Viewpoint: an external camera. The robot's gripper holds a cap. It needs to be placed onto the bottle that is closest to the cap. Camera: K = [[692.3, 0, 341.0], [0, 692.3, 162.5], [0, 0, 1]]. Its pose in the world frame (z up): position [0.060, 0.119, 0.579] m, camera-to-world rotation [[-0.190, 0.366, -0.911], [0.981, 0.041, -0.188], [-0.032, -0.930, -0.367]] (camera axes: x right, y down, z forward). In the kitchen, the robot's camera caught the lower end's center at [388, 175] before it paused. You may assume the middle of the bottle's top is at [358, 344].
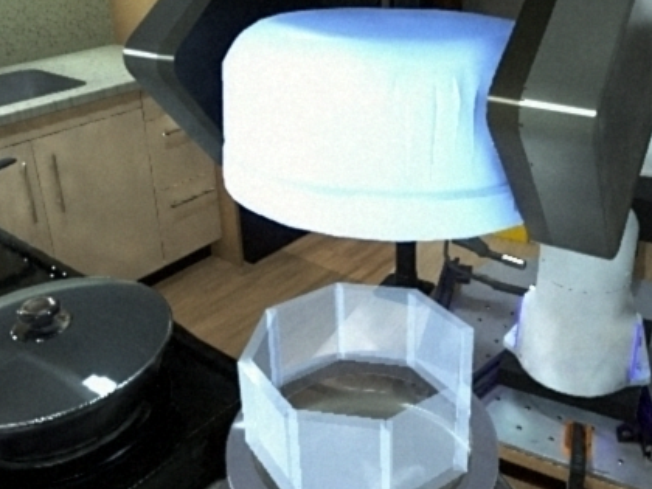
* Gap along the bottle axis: 21 mm
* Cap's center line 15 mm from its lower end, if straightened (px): [387, 23]
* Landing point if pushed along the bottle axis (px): [389, 351]
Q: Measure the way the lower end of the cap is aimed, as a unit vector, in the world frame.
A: [0.06, -0.04, -1.00]
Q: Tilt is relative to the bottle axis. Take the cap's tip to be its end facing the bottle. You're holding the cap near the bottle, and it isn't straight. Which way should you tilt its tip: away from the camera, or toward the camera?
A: away
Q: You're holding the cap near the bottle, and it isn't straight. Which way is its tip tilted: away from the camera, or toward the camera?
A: toward
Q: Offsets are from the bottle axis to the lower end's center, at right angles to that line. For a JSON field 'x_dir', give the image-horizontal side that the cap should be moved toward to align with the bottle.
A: left
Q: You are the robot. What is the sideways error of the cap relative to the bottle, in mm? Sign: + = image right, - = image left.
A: +3 mm
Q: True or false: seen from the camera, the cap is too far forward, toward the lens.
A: True
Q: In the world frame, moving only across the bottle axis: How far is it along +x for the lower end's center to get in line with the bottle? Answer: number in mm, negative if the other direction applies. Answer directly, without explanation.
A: -1
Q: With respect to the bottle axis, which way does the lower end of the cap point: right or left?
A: Left
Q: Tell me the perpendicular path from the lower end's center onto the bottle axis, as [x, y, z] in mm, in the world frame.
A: [-0.6, -3.6, 0.0]
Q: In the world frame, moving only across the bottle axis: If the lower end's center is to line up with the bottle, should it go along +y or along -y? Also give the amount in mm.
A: -y, 4 mm
